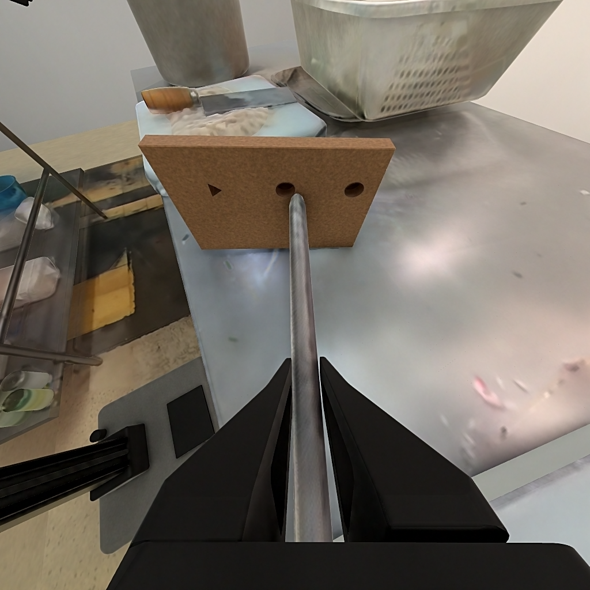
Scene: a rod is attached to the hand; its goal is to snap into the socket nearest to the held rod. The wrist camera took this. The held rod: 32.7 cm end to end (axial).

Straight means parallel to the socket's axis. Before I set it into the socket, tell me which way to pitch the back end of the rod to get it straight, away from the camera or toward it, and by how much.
Toward the camera by 4°
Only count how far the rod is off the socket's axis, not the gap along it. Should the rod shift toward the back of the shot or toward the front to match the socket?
Toward the front
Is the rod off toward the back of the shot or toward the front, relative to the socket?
Toward the back
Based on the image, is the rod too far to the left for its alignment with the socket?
No
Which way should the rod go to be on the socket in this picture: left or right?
left
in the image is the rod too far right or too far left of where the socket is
too far right
